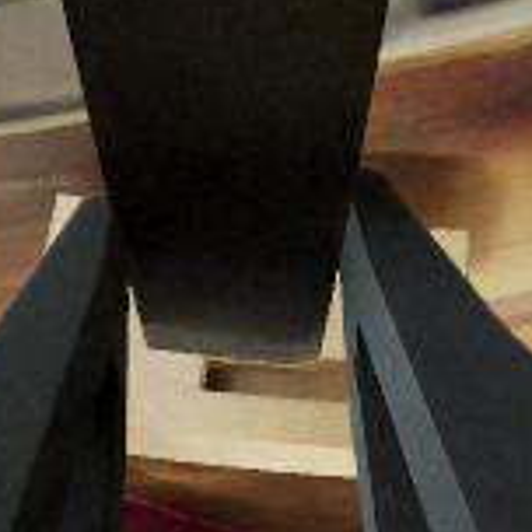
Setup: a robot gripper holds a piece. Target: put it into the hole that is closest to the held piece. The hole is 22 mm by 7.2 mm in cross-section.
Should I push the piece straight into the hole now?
No. Shift the piece 5.1 mm right and 5.2 mm away from the camera. Then slide it straight in.
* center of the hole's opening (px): (274, 375)
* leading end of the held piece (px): (234, 337)
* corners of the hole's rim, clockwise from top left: (204, 346), (350, 359), (346, 403), (197, 389)
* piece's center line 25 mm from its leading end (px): (234, 262)
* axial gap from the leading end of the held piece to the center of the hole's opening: 34.2 mm
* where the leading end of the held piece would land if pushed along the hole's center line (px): (241, 409)
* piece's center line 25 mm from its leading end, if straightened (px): (228, 261)
